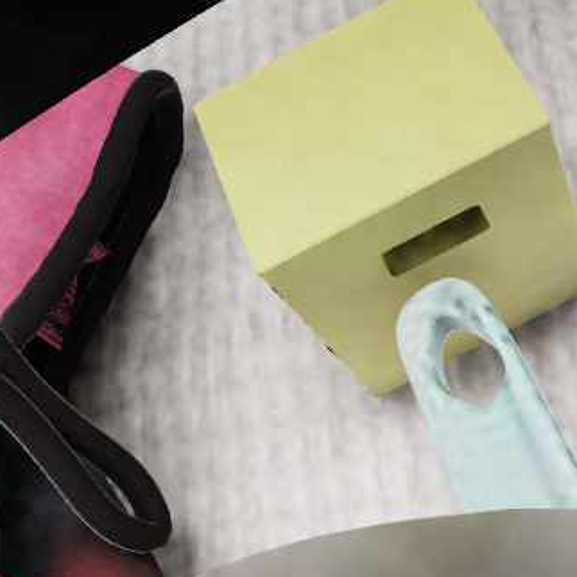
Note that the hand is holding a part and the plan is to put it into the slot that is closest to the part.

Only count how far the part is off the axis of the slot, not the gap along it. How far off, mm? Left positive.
5 mm
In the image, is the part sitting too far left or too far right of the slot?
Left
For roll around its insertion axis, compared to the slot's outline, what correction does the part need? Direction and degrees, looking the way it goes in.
Clockwise 3°
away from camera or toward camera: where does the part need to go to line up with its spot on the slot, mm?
toward camera, 6 mm
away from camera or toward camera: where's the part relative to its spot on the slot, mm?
away from camera, 6 mm
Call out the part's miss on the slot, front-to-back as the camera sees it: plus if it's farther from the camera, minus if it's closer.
+6 mm
